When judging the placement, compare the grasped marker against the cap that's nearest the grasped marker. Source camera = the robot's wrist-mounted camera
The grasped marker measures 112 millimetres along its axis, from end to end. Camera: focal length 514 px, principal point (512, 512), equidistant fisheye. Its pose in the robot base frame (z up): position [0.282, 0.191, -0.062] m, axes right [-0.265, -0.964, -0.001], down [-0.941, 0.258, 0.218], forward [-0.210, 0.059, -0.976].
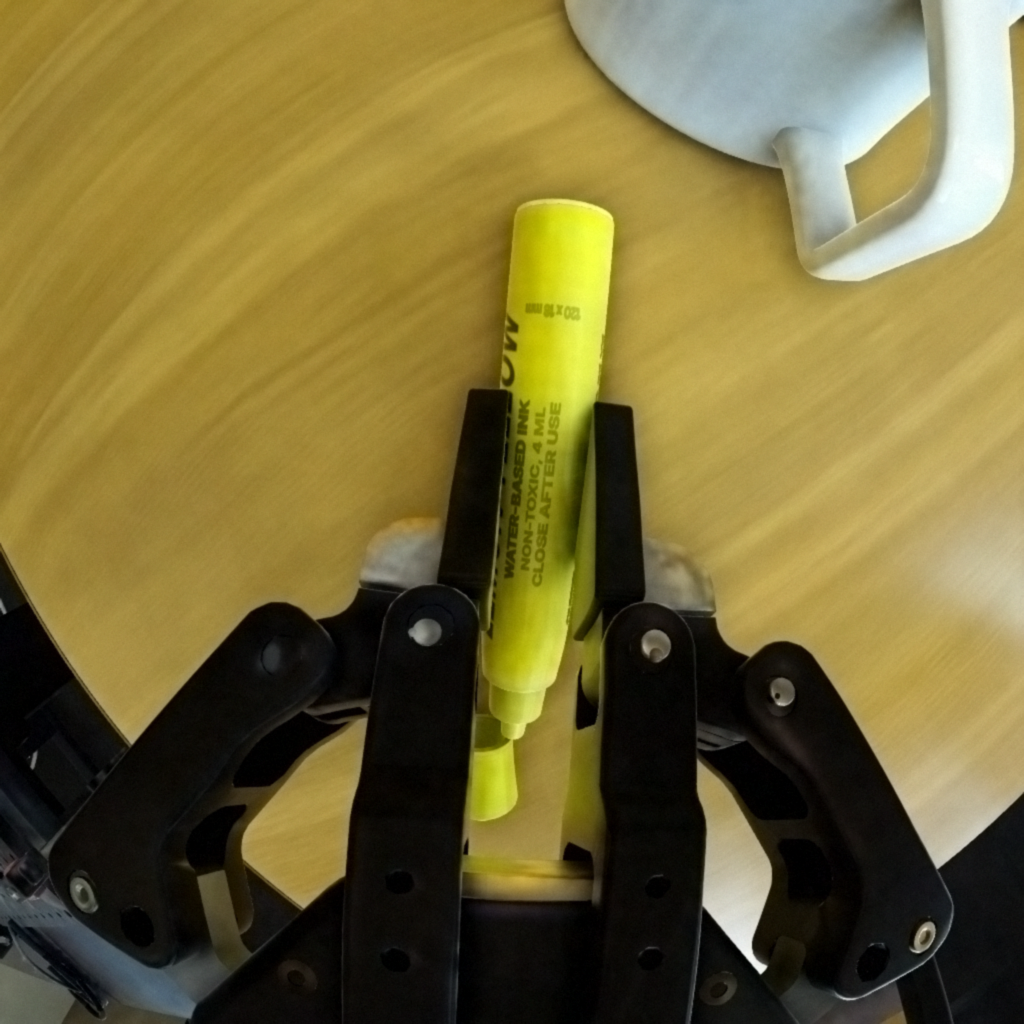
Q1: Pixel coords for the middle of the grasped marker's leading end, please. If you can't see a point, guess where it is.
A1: (511, 738)
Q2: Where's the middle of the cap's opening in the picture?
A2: (480, 731)
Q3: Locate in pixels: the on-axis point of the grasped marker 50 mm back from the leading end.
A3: (534, 536)
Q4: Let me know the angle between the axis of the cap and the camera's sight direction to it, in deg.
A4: 53 degrees
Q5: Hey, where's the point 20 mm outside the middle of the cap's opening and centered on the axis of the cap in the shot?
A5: (478, 660)
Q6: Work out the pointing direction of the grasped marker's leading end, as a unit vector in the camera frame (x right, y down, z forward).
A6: [-0.09, 0.96, 0.26]
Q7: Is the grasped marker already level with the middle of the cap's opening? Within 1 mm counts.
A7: yes
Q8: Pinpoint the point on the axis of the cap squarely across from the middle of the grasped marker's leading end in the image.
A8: (480, 729)
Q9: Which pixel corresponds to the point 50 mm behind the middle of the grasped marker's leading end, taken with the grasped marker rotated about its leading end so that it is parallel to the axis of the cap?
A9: (514, 532)
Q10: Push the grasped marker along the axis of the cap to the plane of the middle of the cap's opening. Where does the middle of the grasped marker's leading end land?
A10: (511, 740)
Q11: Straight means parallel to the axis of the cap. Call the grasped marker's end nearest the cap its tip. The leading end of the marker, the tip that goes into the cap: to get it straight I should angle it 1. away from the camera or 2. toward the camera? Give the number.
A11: 2
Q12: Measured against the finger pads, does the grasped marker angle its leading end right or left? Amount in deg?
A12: 0 degrees
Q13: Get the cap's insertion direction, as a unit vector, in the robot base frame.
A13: [-0.96, 0.28, 0.00]
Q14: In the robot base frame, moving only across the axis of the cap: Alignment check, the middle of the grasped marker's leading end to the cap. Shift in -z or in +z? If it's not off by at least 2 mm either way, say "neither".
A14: -z
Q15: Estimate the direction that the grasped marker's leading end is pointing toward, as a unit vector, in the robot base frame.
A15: [-0.94, 0.35, -0.04]
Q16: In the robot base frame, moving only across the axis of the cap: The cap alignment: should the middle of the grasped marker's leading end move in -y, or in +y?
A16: +y
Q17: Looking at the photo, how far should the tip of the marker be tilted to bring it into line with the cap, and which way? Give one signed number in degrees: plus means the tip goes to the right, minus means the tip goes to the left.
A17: 4°
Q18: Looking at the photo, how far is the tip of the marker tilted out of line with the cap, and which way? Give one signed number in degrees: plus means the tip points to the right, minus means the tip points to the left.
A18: -4°
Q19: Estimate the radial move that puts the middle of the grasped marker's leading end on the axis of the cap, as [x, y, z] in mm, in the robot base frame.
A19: [2.1, 7.2, -3.3]
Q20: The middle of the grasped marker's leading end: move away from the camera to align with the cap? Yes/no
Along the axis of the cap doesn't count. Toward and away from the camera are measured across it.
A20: yes
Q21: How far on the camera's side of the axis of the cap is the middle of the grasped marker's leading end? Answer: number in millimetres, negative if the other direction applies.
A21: +4
